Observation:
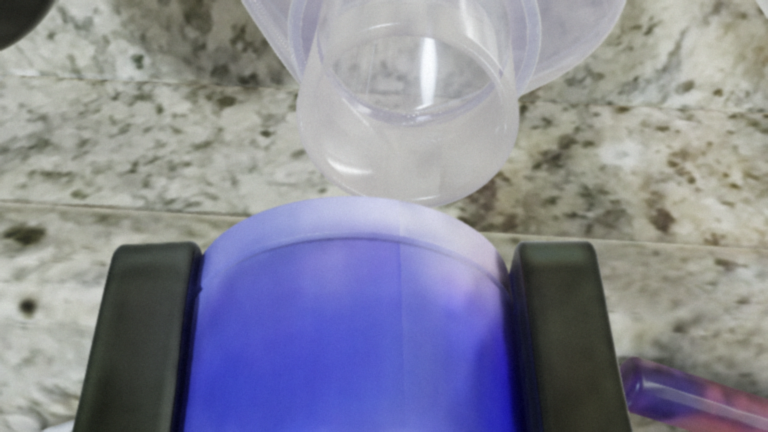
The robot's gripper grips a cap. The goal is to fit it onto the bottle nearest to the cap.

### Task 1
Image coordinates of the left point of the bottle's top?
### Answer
[294, 110]

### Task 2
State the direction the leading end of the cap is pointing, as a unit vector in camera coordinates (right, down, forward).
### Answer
[-0.02, -0.78, 0.63]

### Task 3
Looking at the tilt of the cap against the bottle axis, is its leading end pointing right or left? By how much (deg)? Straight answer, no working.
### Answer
left, 6 degrees

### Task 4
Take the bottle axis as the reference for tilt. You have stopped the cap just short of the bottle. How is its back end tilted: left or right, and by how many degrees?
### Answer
Right, 6°

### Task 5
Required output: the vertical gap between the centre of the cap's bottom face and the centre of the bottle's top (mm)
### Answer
21.5 mm

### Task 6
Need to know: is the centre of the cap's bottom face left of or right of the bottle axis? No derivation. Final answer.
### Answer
left

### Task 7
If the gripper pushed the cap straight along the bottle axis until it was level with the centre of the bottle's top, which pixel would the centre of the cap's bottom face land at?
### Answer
[370, 166]

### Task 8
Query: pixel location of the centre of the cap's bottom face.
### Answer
[352, 295]

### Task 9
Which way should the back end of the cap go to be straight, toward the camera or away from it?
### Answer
Toward the camera, by 11°.

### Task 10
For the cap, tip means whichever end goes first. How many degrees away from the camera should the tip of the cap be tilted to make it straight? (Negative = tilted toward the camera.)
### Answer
11°

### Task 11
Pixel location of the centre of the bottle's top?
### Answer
[406, 122]

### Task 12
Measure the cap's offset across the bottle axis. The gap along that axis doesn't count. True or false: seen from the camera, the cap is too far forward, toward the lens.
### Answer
False

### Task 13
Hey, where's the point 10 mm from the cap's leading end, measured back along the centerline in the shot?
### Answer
[351, 388]
